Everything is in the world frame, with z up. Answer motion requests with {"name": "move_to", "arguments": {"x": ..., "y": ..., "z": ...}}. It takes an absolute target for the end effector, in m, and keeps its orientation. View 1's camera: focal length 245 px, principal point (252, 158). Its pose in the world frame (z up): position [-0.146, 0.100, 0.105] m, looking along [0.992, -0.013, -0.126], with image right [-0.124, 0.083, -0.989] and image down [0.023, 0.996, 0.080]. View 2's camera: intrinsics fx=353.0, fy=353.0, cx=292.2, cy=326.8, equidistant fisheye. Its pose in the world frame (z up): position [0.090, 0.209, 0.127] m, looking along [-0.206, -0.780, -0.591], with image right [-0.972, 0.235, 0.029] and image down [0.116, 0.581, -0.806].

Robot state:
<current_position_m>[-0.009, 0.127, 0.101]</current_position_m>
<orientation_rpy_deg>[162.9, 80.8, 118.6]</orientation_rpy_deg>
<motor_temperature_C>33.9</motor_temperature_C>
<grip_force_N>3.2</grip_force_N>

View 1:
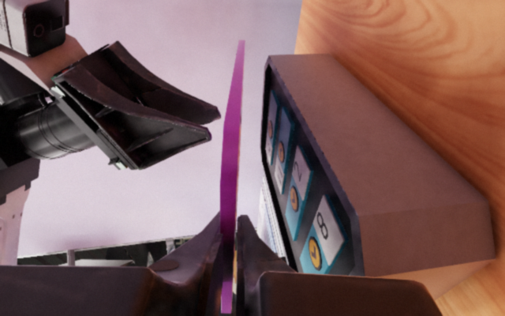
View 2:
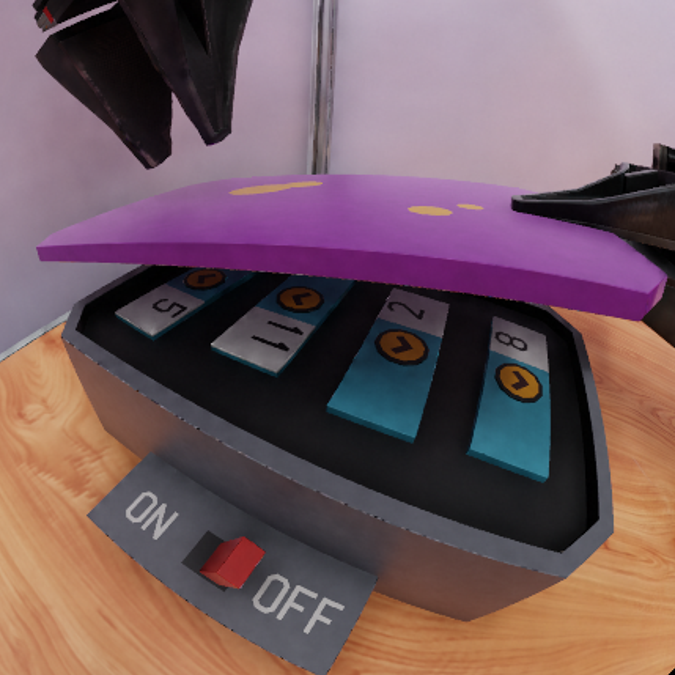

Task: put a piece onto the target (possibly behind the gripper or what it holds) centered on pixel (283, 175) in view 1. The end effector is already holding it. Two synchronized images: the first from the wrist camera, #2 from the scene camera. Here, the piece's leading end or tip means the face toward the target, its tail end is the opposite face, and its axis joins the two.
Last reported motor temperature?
33.9 C
